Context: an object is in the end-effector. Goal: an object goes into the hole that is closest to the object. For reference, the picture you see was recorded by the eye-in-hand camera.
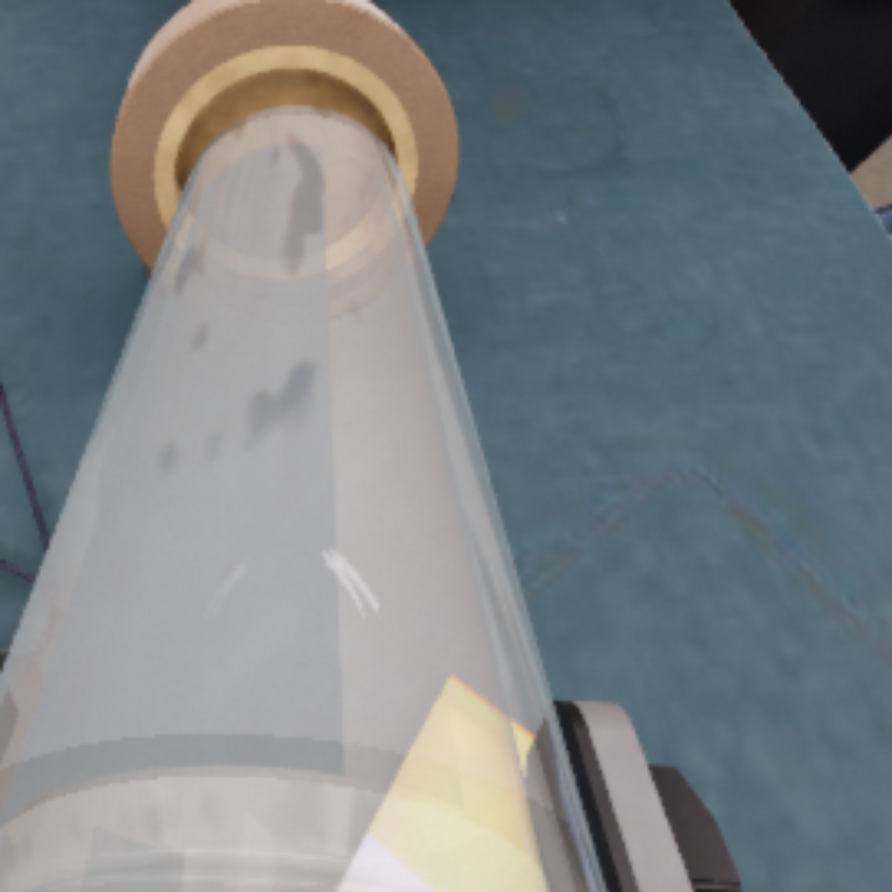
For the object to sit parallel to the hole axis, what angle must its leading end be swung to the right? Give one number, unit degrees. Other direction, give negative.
-7.0
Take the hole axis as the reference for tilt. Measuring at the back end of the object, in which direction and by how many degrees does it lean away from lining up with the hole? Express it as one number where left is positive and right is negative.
+7.0°
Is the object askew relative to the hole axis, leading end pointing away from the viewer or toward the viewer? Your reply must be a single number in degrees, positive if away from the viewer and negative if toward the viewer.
2.3
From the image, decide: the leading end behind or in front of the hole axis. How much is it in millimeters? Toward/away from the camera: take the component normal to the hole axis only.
Behind, 5 mm
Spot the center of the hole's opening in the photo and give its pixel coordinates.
x=286, y=183
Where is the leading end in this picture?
x=295, y=215
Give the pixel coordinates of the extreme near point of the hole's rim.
x=259, y=72
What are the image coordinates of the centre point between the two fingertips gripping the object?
x=272, y=721
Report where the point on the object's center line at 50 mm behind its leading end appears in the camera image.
x=291, y=306
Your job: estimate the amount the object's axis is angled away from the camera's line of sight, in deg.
25.7°
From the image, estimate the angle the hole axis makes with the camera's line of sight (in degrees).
24.5°
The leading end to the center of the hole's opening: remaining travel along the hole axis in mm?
13 mm
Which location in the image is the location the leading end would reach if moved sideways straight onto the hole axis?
x=291, y=202
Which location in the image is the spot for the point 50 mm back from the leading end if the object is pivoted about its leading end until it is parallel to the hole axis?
x=318, y=308
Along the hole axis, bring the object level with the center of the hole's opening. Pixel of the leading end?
x=290, y=196
